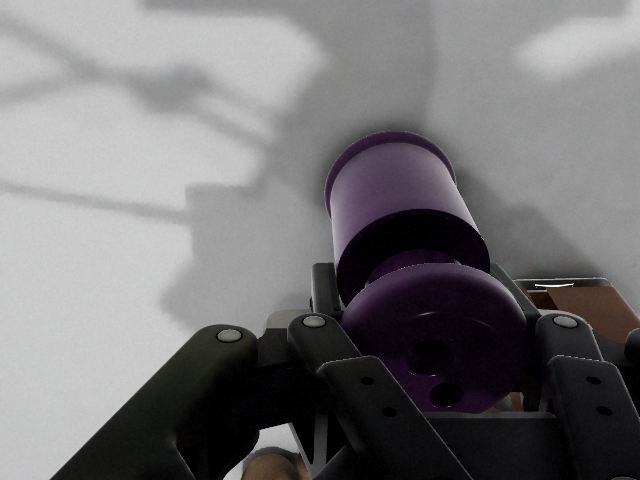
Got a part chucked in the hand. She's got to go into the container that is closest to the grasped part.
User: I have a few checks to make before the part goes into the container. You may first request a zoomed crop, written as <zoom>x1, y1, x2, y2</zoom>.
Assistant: <zoom>260, 130, 550, 420</zoom>
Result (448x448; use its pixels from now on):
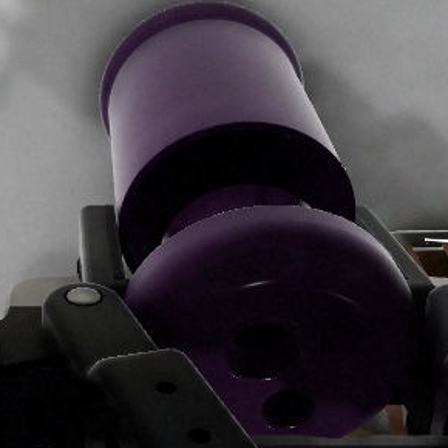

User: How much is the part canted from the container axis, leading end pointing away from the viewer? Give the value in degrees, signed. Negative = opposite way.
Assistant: -1

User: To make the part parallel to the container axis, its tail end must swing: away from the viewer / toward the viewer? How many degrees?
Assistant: 1° toward

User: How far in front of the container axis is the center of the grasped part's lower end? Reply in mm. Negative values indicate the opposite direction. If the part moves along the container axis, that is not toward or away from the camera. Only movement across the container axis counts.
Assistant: -3

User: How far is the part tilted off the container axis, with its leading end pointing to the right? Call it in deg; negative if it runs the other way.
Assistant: +1

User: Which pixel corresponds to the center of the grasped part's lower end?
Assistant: [241, 252]

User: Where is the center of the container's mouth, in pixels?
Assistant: [236, 226]

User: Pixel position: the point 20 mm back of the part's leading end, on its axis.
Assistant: [262, 330]

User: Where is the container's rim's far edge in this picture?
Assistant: [259, 307]

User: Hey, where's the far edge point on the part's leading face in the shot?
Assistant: [258, 311]

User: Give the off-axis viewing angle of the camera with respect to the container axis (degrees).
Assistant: 36

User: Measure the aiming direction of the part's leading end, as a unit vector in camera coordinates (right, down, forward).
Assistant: [-0.02, -0.53, 0.84]

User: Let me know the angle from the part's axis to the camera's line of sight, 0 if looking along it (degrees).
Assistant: 39

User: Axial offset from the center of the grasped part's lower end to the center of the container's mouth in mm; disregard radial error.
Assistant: 4 mm

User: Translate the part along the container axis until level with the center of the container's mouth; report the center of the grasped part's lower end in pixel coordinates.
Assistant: [238, 238]

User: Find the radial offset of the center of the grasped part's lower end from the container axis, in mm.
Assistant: 3
